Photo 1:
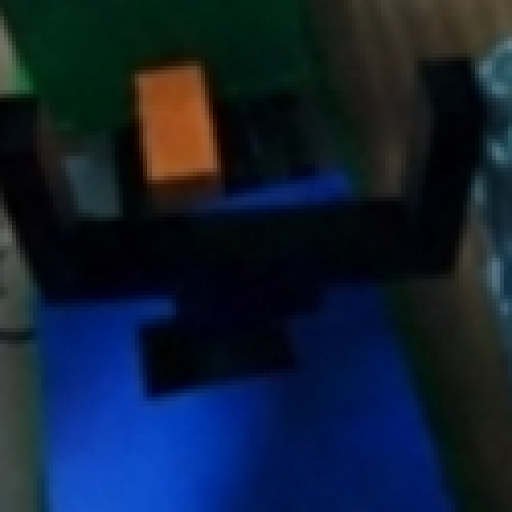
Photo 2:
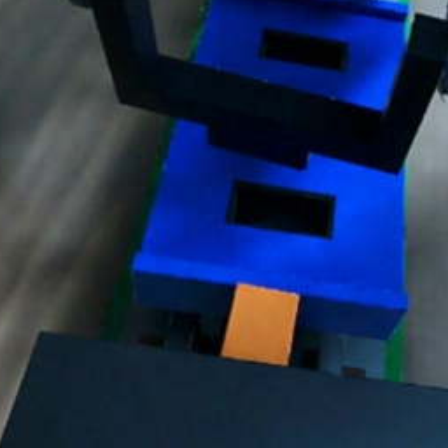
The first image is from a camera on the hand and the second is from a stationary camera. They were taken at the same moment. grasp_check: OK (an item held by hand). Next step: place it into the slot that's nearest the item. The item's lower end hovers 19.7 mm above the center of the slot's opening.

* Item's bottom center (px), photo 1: (248, 298)
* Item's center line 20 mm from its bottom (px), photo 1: (240, 219)
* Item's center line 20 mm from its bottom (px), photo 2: (264, 88)
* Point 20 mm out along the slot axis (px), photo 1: (201, 299)
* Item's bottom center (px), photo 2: (261, 146)
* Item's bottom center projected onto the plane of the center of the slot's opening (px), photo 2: (254, 200)
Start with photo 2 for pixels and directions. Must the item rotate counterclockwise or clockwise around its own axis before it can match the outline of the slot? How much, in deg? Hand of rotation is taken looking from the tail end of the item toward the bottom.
8° counterclockwise
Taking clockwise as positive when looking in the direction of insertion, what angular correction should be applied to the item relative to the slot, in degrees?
-8°
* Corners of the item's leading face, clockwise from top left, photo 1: (179, 279), (313, 269), (320, 318), (180, 329)
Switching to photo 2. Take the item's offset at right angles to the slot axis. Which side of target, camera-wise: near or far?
Far.
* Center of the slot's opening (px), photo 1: (214, 345)
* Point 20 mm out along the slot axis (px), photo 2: (292, 155)
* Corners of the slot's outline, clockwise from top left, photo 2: (237, 183), (331, 198), (328, 235), (229, 219)
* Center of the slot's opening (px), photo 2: (281, 209)
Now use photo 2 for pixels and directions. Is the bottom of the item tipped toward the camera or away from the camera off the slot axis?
Away
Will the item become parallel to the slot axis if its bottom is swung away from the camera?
No
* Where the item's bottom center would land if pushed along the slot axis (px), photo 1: (255, 343)
